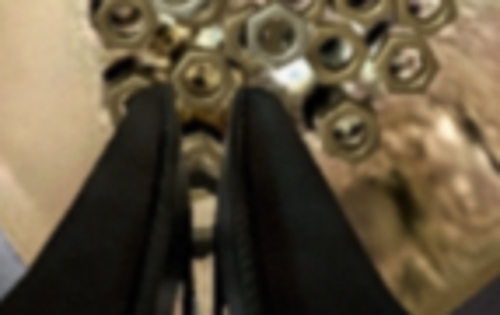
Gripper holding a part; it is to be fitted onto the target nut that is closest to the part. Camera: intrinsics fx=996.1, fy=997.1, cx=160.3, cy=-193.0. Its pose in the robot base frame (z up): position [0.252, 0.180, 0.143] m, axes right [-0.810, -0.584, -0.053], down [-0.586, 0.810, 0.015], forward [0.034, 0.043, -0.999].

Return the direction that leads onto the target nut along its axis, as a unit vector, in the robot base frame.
[0.00, 0.00, -1.00]
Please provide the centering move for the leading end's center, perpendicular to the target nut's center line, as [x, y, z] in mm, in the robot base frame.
[1.3, -1.9, 0.0]
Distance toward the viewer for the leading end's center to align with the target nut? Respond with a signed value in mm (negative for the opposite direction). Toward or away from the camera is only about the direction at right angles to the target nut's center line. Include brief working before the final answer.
Leading end at [199, 202], target nut at [203, 81]
Gap along the axis ≈ 34.7 mm
Pushed straight on, it lands at [202, 98]
Its miss has a component of 16.9 px away from the viewer
Scale that way ≈ 7.28 px/mm
Offset = 16.9 / 7.28 = 2.3 mm
Answer: 2.3
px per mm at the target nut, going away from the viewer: 7.3
